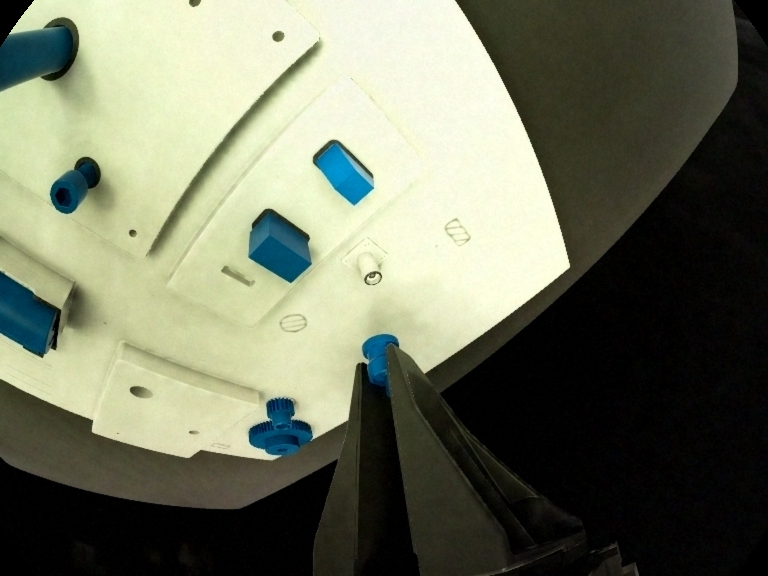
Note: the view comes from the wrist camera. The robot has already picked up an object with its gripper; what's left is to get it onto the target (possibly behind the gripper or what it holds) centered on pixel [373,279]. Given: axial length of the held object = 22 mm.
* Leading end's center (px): (379,344)
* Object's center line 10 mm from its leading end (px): (385,366)
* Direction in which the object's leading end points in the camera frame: [-0.21, -0.73, 0.65]
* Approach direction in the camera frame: [-0.29, -0.68, 0.67]

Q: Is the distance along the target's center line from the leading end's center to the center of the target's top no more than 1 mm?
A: No
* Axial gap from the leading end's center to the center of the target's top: 33 mm
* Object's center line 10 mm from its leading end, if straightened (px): (387,365)
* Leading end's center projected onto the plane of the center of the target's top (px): (359,287)

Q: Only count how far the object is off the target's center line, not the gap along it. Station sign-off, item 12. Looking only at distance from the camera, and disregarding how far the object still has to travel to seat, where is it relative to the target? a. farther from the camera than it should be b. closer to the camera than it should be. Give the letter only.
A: a

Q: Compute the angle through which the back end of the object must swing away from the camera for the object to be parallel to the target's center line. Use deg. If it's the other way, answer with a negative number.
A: -1

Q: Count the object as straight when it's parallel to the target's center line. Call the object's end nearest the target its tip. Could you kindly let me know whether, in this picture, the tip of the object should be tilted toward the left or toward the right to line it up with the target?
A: The tip should be tilted toward the left.

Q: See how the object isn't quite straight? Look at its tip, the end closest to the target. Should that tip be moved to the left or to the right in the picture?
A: Left

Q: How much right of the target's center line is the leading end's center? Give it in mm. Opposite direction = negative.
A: -7

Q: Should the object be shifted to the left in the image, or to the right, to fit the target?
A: It should be shifted to the right.
